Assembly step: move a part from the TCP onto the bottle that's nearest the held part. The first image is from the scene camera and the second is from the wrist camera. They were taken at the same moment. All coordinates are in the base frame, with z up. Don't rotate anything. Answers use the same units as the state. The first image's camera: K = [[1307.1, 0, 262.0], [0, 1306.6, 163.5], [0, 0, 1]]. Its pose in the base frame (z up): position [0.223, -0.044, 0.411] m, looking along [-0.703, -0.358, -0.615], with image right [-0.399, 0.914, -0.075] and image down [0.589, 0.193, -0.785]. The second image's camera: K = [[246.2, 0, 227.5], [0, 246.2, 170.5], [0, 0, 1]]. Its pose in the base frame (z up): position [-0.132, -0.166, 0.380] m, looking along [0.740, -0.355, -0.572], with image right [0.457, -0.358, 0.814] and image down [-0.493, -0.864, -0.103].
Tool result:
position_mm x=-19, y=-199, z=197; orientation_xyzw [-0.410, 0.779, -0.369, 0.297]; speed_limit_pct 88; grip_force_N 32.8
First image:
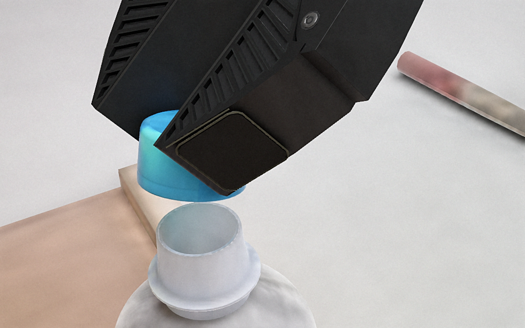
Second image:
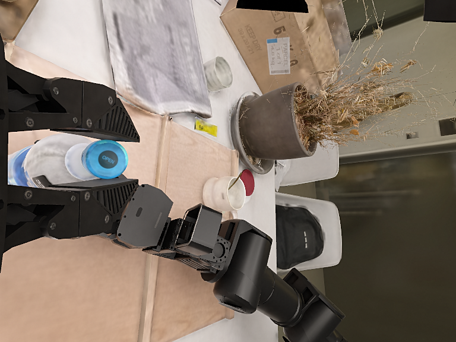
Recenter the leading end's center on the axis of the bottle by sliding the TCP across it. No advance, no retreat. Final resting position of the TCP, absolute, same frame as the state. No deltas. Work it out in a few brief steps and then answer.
Now at x=-19, y=-199, z=197
Move by x=2, y=1, z=0
x: -19 + 2 = -17
y: -199 + 1 = -198
z: 197 + 0 = 197
So: x=-17, y=-198, z=197
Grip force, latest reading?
32.8 N
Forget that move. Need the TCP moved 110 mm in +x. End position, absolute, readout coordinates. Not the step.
x=91, y=-199, z=197
